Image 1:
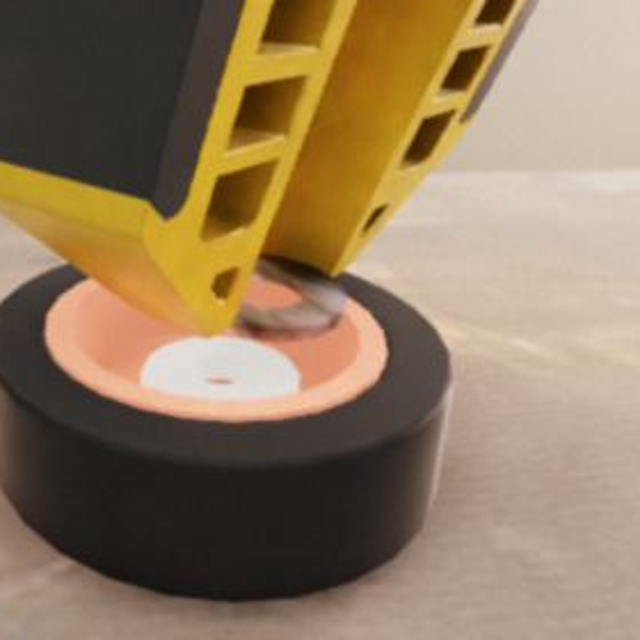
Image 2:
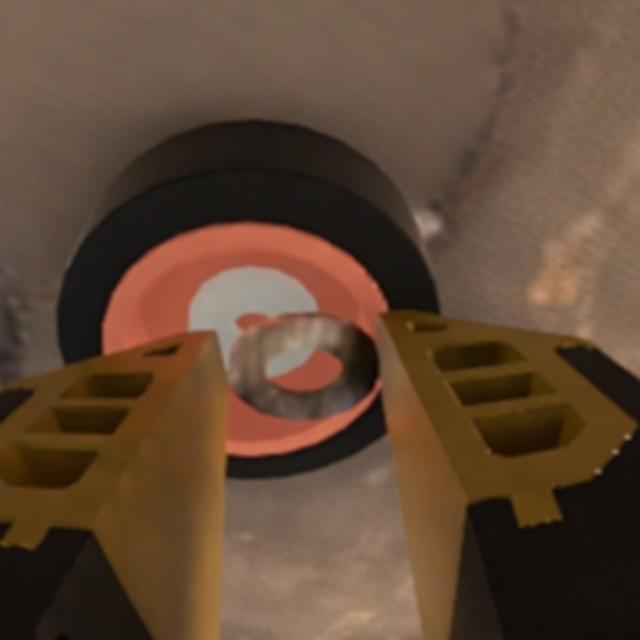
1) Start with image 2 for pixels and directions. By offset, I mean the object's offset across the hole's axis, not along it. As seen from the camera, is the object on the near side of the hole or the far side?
far

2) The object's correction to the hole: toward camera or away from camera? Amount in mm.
Toward camera, 0.7 mm.

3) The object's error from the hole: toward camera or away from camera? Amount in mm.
Away from camera, 0.7 mm.

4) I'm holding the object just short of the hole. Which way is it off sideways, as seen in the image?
Right.

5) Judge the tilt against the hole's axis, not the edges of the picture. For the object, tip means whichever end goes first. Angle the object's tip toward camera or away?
away
